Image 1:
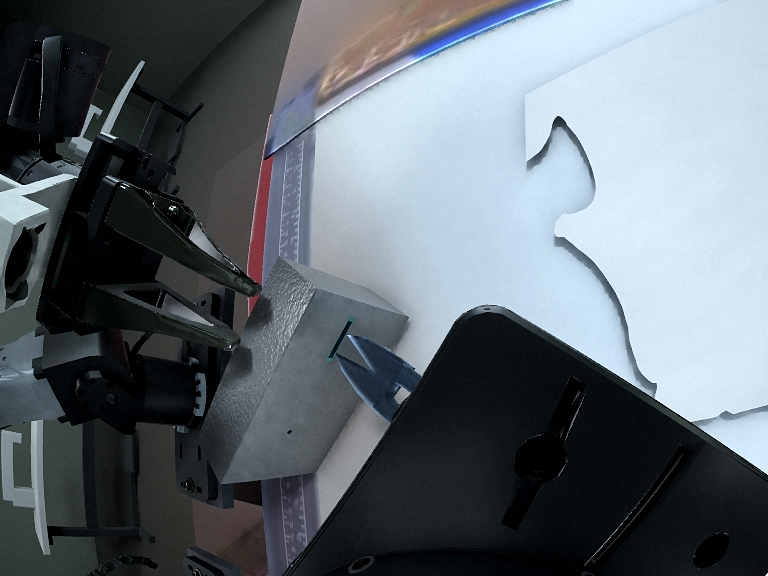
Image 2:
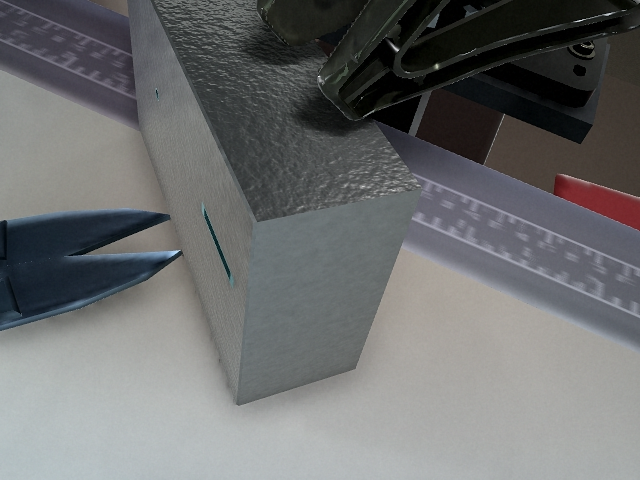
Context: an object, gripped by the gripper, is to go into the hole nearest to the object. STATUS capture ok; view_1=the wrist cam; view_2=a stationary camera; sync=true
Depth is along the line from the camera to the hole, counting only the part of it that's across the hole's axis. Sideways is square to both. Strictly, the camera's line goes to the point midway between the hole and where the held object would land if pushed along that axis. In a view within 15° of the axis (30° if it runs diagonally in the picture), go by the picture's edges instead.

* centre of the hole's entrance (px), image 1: (340, 339)
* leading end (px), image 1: (342, 343)
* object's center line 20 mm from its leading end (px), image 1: (370, 369)
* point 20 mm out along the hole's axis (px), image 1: (365, 362)
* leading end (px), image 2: (175, 234)
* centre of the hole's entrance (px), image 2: (216, 243)
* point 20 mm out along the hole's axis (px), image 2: (130, 261)
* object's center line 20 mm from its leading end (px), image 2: (79, 256)
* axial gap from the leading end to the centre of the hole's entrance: 10.2 mm
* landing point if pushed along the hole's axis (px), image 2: (221, 225)
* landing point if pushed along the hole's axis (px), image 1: (329, 332)

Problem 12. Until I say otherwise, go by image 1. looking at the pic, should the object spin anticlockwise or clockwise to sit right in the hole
anticlockwise

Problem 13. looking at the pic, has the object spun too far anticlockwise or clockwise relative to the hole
clockwise

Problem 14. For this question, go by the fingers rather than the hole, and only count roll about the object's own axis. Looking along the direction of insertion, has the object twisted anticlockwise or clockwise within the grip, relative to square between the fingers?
clockwise

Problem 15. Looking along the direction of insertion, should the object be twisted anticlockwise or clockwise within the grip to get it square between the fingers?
anticlockwise

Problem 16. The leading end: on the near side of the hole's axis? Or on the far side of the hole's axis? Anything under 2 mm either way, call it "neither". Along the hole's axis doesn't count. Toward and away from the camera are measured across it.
near side

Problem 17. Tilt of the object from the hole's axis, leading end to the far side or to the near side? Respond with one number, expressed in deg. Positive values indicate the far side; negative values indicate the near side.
-2

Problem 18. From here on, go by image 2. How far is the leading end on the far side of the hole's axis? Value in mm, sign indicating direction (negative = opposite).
-9.0

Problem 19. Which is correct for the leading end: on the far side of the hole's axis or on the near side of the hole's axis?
near side
